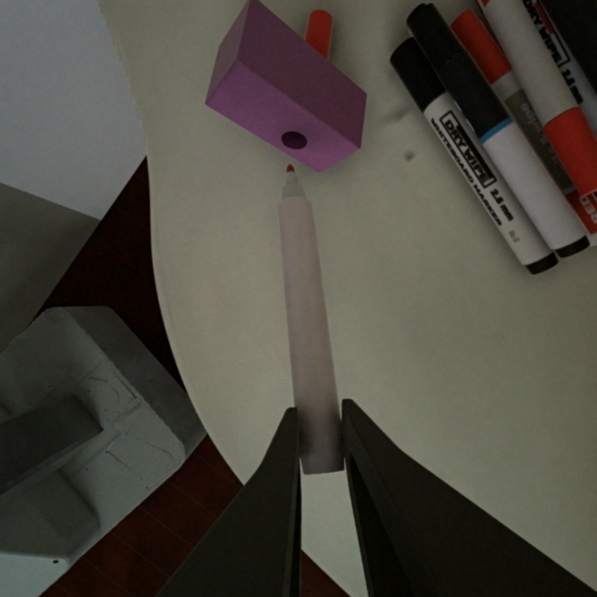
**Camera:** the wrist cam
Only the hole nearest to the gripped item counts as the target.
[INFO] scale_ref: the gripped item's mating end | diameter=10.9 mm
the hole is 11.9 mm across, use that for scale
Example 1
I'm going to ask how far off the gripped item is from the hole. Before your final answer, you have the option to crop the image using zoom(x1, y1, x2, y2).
zoom(210, 80, 360, 230)
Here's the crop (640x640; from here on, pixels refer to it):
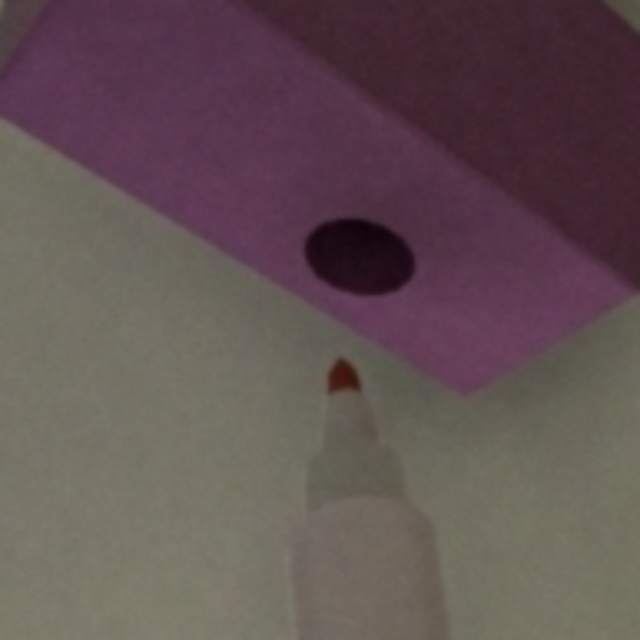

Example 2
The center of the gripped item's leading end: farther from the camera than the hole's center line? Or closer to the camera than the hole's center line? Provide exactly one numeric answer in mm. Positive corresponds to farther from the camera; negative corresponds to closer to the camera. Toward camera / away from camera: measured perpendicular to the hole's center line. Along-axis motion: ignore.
-0.7

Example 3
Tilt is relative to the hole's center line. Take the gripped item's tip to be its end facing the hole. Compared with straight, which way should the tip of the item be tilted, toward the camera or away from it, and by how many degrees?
Toward the camera, 11°

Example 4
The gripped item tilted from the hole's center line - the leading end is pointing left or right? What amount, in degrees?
left, 12 degrees

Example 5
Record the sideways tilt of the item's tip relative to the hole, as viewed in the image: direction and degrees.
Left, 12°
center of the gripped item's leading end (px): (341, 362)
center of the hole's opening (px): (359, 258)
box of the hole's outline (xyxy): [304, 218, 415, 296]
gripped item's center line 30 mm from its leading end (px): (367, 601)

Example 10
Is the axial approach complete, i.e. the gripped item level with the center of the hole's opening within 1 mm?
no
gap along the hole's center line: 13.1 mm
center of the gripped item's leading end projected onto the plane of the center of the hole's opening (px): (359, 254)
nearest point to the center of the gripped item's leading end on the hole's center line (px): (341, 366)
